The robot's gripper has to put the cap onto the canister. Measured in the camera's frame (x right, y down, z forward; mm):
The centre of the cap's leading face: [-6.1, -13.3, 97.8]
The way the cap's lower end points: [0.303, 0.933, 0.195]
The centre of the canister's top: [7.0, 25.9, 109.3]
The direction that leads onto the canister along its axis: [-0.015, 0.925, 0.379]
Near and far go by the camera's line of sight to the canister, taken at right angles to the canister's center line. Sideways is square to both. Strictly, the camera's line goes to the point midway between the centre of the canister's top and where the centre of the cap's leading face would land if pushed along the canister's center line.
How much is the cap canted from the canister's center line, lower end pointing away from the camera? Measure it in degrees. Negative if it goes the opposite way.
-10
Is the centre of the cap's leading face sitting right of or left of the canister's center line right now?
Left
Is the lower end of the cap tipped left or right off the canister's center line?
Right
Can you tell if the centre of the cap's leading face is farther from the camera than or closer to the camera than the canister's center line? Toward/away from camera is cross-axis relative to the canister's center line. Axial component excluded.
Farther
